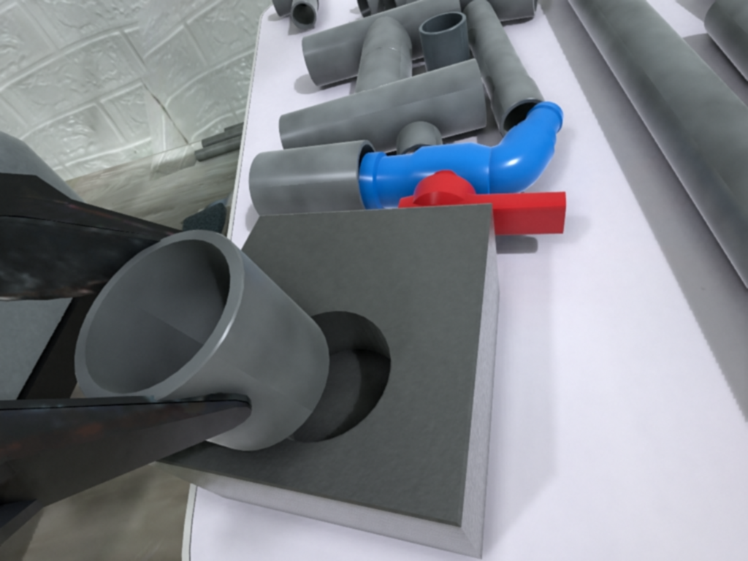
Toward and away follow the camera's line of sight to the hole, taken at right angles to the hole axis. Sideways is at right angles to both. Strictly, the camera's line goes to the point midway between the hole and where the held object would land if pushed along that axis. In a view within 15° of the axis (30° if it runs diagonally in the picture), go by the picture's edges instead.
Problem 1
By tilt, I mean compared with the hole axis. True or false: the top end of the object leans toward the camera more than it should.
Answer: True

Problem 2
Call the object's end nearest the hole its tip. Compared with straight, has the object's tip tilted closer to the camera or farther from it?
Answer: Farther from the camera.

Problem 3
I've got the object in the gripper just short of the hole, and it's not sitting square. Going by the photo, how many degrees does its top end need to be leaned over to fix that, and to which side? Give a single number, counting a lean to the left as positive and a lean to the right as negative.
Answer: -7°

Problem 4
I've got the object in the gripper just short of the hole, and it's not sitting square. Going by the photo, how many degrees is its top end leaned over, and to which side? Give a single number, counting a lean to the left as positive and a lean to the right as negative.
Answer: 7°

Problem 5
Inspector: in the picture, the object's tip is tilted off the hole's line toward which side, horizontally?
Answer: Right

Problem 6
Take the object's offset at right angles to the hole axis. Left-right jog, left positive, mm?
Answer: -10 mm

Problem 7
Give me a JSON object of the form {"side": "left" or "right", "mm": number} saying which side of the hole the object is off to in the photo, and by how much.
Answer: {"side": "left", "mm": 10}
